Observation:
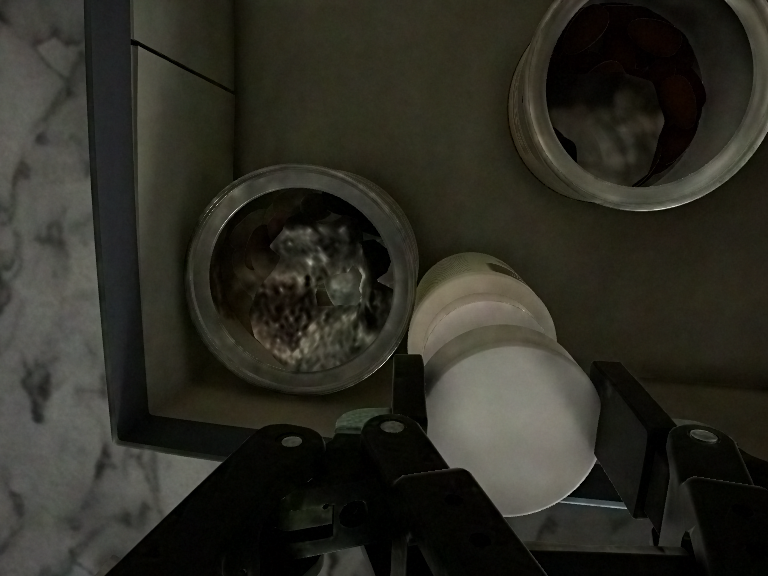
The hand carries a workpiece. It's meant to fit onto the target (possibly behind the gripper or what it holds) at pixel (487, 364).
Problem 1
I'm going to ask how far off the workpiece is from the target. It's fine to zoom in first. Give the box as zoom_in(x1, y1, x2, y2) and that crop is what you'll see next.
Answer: zoom_in(350, 256, 670, 576)
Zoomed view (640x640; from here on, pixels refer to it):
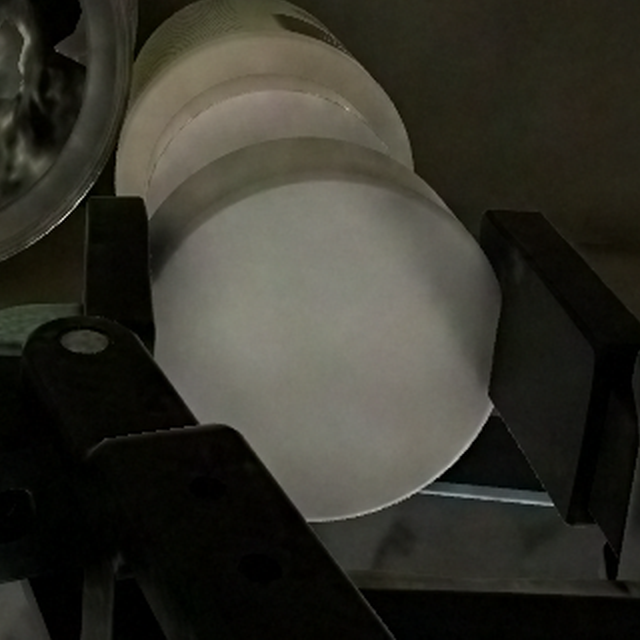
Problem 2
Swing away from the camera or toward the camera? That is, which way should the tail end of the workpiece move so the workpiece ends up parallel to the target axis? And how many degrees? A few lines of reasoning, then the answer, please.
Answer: Leading end at (297, 303)
10 mm back along its center line: (310, 335)
If it were straight, that would be at (305, 330)
The difference has a component of 6.0 px away from the camera
At about 7.55 px/mm, that's 6.0 / 7.55 = 0.8 mm
Its tail end leans asin(0.8 / 10) = 5° that way, so its leading end points toward the camera
Final answer: Toward, 5°
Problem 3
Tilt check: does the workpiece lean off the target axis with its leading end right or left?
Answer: Left
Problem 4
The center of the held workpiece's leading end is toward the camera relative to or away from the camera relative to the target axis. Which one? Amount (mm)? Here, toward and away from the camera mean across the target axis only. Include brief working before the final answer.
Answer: Leading end at (297, 303), target at (274, 216)
Gap along the axis ≈ 29.4 mm
Pushed straight on, it lands at (277, 238)
Its miss has a component of 22.2 px away from the camera
Scale that way ≈ 6.17 px/mm
Offset = 22.2 / 6.17 = 3.6 mm
Final answer: Away, 3.6 mm
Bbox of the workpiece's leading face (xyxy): [123, 136, 471, 461]
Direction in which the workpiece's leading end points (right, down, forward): [0.01, -0.22, 0.97]
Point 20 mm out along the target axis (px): (286, 256)
